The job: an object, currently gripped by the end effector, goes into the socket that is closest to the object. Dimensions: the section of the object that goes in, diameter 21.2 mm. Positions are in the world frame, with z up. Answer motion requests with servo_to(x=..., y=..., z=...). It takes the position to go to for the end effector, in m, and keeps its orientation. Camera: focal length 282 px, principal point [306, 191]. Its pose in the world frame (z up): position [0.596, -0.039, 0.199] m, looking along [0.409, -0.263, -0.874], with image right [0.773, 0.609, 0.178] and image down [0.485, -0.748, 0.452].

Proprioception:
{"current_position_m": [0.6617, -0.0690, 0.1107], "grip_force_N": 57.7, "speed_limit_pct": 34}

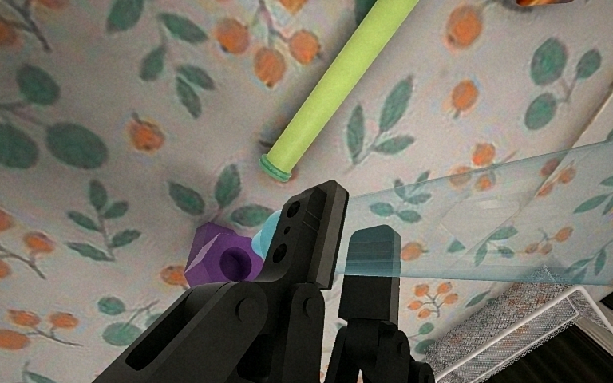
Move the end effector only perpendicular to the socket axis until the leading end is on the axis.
servo_to(x=0.6651, y=-0.0689, z=0.1106)
